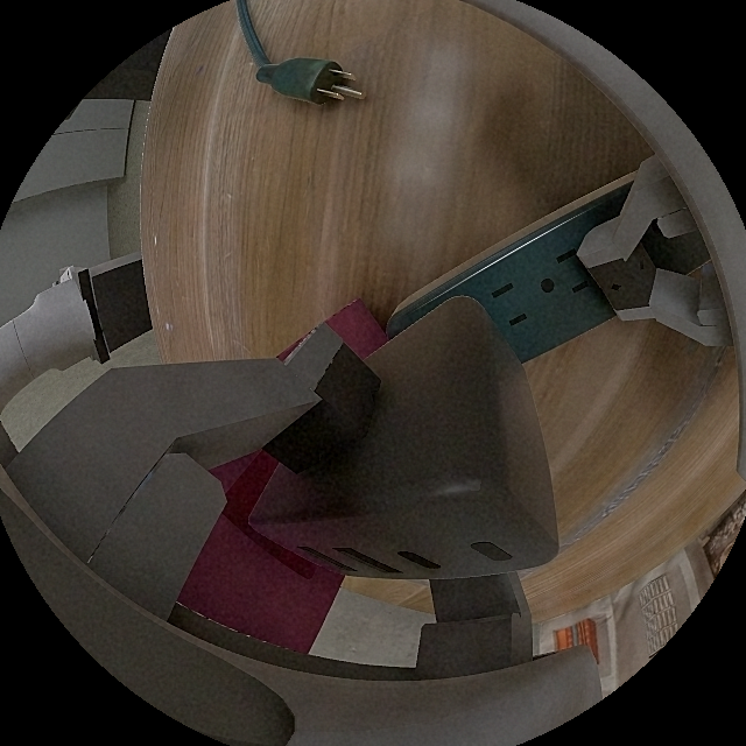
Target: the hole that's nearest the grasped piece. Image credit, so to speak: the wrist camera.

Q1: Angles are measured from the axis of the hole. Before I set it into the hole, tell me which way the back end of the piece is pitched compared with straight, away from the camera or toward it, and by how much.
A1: Toward the camera by 5.4°
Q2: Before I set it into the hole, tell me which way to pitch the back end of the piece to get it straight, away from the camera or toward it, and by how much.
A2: Away from the camera by 5.4°
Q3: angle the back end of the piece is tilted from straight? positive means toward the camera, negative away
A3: +5.4°
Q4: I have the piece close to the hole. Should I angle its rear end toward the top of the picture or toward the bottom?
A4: Bottom
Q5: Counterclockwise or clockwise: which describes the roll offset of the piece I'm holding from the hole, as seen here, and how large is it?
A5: Counterclockwise, 7.1°.
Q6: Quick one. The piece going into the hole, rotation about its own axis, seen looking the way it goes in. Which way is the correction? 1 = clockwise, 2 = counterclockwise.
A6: 1
